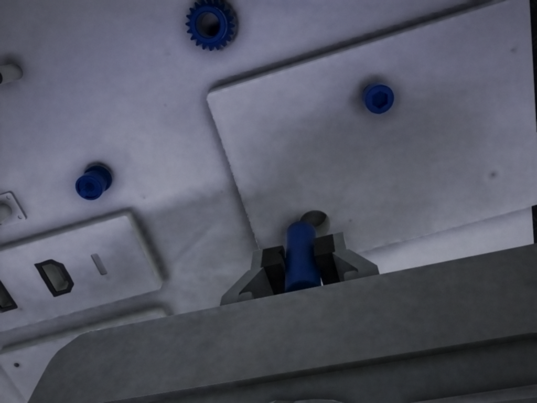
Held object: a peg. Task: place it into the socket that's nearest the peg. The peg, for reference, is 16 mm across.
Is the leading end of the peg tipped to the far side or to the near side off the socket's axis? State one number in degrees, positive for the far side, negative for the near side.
-5
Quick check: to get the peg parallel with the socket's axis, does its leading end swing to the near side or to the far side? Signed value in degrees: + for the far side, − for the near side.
5
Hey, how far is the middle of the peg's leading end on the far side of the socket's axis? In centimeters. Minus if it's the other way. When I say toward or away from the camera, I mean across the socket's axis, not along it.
0.09
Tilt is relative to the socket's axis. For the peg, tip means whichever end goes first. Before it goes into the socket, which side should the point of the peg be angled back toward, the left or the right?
It should be angled back toward the left.
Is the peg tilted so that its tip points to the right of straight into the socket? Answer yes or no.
yes
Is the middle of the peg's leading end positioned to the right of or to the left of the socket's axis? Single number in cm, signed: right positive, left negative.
-0.79
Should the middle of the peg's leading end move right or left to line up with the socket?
Right
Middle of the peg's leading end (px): [301, 233]
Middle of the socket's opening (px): [314, 224]
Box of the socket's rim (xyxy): [298, 210, 329, 238]
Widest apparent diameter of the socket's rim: 32 px
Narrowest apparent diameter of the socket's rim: 28 px
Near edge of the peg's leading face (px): [298, 220]
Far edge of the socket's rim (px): [317, 238]
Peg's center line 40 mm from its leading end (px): [303, 282]
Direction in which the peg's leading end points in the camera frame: [0.05, -0.48, 0.87]
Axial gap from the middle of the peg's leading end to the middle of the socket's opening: 0.48 cm
